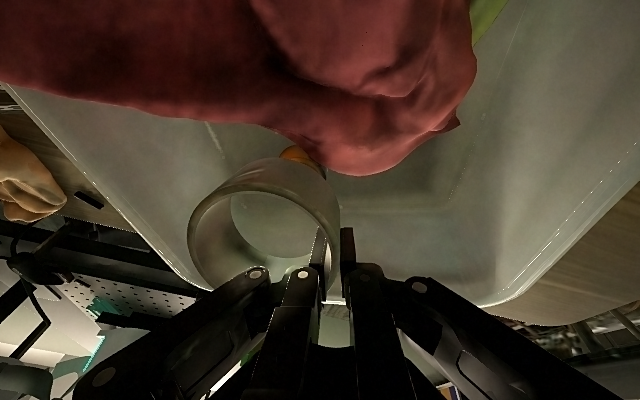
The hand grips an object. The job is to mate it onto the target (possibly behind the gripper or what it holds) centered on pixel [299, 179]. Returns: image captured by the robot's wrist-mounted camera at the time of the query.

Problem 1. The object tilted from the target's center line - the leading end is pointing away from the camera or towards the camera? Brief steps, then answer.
If it were straight, the object would be seen about 48° from end-on
It's seen about 33° from end-on
Its rear end leans 48 - 33 = 15° towards the camera, so its leading end points away from the camera
So: Away
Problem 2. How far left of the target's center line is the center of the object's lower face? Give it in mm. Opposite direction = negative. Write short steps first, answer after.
Leading end at (281, 216), target at (299, 179)
Gap along the axis ≈ 46.6 mm
Pushed straight on, it lands at (293, 178)
Its miss has a component of 6.0 px left
Scale that way ≈ 1.15 px/mm
Offset = 6.0 / 1.15 = 5.2 mm
So: 5.2
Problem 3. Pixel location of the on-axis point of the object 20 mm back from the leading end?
(274, 231)
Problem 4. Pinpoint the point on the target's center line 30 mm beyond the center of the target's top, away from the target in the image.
(292, 202)
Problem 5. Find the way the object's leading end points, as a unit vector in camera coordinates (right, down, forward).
[0.08, -0.44, 0.90]
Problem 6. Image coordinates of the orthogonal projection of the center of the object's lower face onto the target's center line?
(288, 218)
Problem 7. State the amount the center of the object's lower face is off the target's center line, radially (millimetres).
5.2
